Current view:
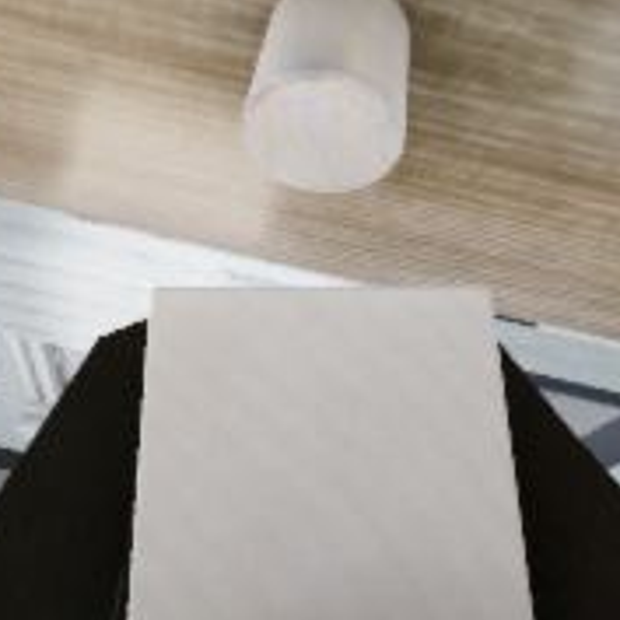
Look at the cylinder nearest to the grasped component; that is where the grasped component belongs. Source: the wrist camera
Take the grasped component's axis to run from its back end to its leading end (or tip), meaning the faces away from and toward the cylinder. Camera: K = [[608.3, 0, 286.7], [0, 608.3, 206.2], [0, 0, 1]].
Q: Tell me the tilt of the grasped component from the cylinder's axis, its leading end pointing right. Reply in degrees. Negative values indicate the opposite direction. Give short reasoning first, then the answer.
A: Leading end at (297, 331)
20 mm back along its center line: (299, 495)
If it were straight, that would be at (272, 488)
The difference has a component of 29.8 px right
At about 8.48 px/mm, that's 29.8 / 8.48 = 3.5 mm
Its back end leans asin(3.5 / 20) = 10° that way, so its leading end points left
Answer: -10
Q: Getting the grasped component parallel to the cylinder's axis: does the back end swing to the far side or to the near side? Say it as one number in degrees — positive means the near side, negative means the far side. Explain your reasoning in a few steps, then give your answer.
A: If it were straight, the grasped component would be seen about 62° from end-on
It's seen about 83° from end-on
Its back end leans 83 - 62 = 21° to the far side, so its leading end points to the near side
Answer: +21
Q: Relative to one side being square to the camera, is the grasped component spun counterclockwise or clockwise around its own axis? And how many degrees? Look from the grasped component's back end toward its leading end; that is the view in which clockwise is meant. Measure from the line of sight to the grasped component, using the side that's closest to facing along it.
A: 4° clockwise
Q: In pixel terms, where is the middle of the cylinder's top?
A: (321, 139)
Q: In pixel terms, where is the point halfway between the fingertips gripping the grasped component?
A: (294, 385)
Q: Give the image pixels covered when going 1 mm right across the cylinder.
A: 5.7
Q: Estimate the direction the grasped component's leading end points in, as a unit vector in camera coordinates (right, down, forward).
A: [-0.01, -0.95, 0.33]
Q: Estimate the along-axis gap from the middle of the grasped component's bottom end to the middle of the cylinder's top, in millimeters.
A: 38.5
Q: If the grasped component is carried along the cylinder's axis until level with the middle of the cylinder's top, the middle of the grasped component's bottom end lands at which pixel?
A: (328, 134)
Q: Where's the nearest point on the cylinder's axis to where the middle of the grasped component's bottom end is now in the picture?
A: (287, 334)
